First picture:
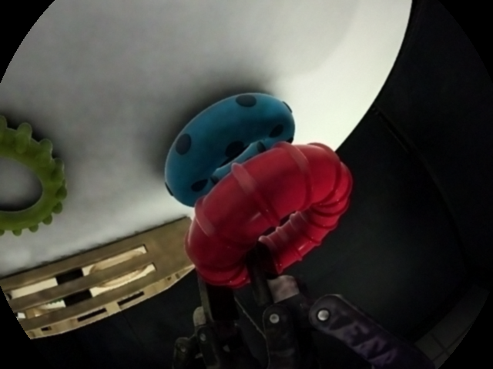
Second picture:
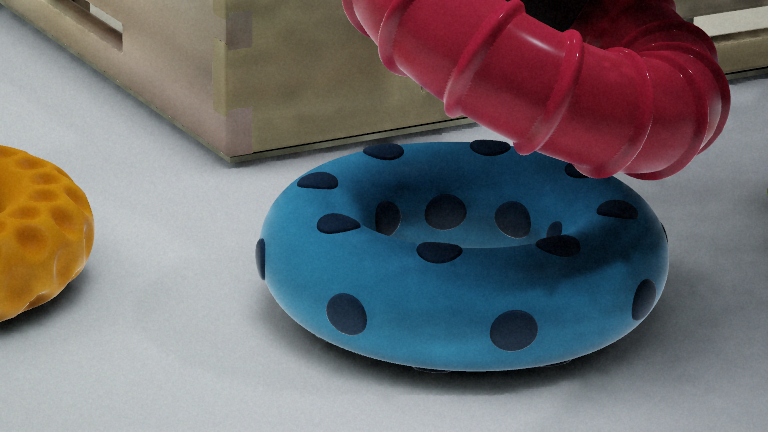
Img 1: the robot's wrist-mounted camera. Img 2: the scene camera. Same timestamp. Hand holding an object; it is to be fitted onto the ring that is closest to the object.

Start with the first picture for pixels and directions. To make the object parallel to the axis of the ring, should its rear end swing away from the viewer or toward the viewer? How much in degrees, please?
24.7° away
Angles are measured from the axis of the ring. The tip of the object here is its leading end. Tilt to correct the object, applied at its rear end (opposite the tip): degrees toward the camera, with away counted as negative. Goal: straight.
-24.7°
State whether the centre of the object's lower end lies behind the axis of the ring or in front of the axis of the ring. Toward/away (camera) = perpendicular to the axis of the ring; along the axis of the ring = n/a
in front
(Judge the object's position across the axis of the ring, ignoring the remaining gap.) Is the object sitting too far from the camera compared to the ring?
No
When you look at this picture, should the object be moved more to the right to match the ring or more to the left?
right
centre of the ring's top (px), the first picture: (246, 173)
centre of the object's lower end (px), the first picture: (263, 208)
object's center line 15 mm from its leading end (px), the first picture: (277, 227)
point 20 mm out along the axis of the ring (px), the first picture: (265, 197)
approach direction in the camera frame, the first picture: [-0.56, -0.78, 0.28]
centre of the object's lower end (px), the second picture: (505, 84)
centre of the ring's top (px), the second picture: (467, 191)
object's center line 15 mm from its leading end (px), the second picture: (535, 30)
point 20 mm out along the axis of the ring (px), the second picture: (470, 111)
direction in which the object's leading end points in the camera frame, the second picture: [-0.43, 0.81, 0.40]
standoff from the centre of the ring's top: 25.7 mm
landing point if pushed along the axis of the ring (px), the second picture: (501, 188)
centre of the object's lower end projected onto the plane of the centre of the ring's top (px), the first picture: (239, 174)
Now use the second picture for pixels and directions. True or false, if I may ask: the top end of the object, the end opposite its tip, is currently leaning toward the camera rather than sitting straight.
True
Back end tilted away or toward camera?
toward
